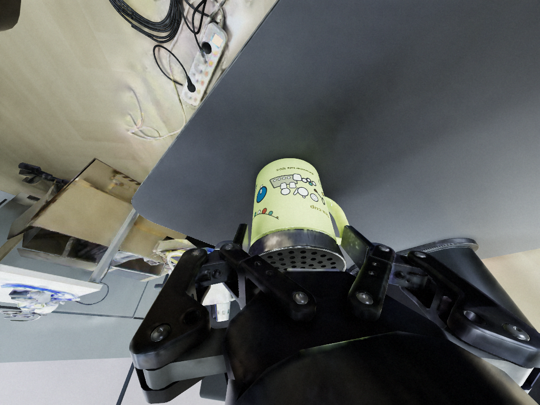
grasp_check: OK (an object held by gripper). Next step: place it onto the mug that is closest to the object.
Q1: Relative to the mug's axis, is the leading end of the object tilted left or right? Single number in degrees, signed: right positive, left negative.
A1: -1
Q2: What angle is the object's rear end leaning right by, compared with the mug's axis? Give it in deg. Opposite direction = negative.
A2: 1
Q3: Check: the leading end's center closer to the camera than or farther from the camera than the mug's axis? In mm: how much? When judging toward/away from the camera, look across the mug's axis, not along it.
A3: Unclear from this view: probably between 8.0 mm closer and 3.0 mm farther. A closer look or another angle would help.
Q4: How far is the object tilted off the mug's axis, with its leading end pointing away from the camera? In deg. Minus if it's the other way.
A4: 5
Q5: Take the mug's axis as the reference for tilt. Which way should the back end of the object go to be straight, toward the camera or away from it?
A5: Away from the camera, by 5°.
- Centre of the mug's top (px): [293, 249]
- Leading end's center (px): [292, 253]
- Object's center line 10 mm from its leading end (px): [293, 263]
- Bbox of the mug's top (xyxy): [250, 227, 337, 264]
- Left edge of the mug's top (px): [251, 251]
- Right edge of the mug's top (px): [337, 246]
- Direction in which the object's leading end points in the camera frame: [-0.01, -0.72, 0.70]
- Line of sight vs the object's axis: 63 degrees
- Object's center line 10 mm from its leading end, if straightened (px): [293, 264]
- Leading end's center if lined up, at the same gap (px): [293, 255]
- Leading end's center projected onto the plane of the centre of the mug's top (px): [292, 247]
